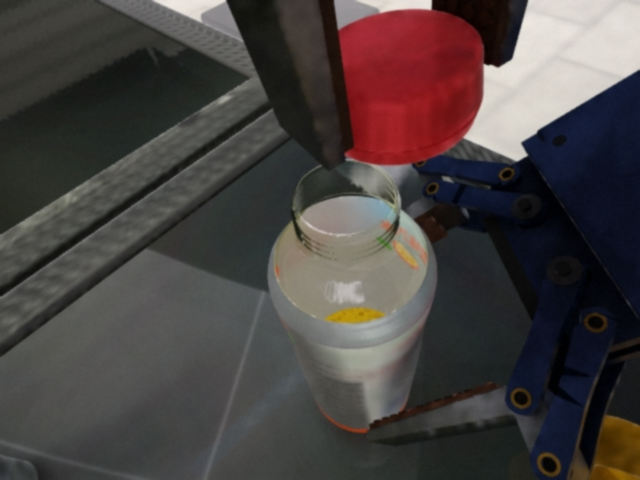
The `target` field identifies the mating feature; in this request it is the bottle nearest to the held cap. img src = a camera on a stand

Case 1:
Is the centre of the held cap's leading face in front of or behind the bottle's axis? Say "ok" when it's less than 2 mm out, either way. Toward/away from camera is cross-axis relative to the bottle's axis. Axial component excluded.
Behind

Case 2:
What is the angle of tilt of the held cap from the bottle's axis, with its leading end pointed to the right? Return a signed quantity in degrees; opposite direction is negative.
4

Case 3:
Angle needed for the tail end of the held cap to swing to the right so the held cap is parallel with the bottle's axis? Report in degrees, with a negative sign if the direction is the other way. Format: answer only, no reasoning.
4

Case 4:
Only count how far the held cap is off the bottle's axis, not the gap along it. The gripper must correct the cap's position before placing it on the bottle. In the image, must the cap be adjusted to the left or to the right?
To the left

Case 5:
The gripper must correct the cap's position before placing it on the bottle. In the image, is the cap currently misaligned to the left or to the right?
To the right

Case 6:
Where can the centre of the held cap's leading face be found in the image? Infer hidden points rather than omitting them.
[396, 116]

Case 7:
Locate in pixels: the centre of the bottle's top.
[344, 195]

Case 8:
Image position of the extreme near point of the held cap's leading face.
[400, 168]

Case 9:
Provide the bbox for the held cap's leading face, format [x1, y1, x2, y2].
[323, 73, 474, 169]

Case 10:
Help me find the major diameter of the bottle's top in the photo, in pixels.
106 px

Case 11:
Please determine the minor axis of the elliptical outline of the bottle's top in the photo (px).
78 px

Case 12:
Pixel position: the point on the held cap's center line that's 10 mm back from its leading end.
[394, 81]

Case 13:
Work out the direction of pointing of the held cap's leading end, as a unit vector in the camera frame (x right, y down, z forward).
[0.19, 0.59, 0.79]

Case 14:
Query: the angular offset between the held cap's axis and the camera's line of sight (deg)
53 deg

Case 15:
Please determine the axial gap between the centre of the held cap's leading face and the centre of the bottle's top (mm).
18 mm

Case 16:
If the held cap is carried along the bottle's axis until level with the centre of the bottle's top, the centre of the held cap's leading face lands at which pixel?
[393, 170]

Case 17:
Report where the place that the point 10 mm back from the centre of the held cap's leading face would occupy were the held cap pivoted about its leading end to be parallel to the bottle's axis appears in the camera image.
[398, 80]

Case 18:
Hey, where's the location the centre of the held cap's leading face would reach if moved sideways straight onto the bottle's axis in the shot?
[339, 143]
